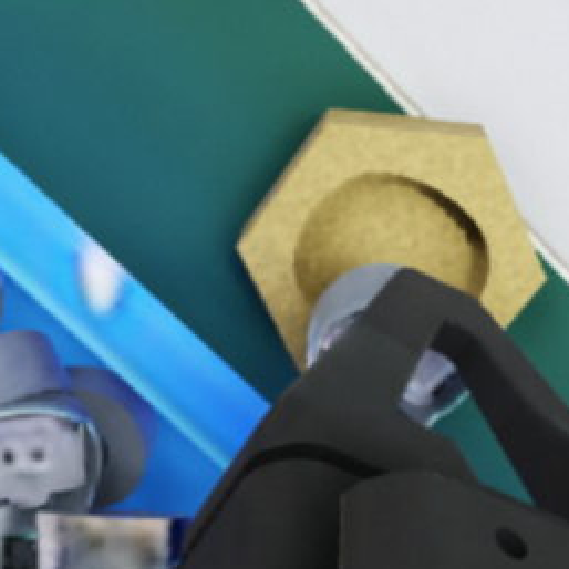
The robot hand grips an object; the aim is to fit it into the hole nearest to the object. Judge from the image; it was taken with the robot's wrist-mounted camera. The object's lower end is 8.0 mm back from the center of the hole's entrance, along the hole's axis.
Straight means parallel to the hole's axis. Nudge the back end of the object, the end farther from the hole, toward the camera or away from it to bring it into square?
Toward the camera

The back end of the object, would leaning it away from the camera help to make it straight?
No

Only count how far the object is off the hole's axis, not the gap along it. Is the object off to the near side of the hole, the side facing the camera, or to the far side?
far

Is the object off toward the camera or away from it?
away

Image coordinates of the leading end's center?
[392, 332]

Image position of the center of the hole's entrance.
[390, 264]

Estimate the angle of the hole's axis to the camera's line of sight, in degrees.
19

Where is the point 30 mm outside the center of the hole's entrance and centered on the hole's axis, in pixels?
[394, 331]

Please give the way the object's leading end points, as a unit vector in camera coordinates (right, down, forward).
[0.03, -0.53, 0.85]

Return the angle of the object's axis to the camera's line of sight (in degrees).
34

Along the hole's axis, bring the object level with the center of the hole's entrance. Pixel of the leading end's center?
[391, 315]

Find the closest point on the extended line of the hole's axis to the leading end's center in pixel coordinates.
[391, 280]
